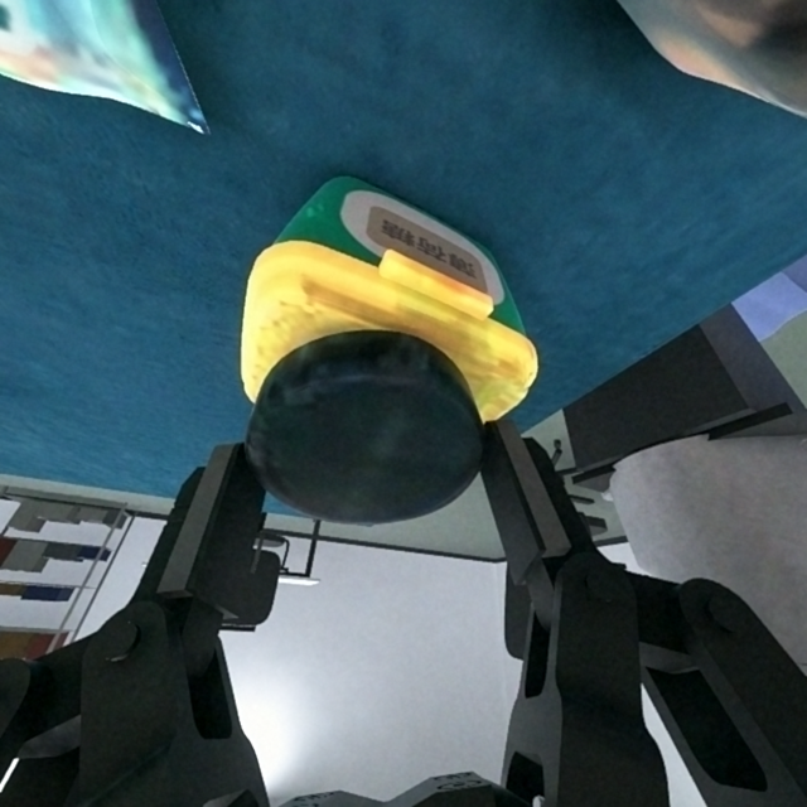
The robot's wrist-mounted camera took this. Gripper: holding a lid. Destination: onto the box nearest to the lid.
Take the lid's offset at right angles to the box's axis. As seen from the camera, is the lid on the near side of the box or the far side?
near
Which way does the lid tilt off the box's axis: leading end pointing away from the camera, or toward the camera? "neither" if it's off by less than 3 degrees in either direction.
Away
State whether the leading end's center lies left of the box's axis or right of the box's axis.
Left
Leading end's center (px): [372, 428]
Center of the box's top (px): [379, 398]
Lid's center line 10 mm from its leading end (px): [373, 454]
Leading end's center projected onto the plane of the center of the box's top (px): [376, 392]
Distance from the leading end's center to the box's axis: 3.3 mm
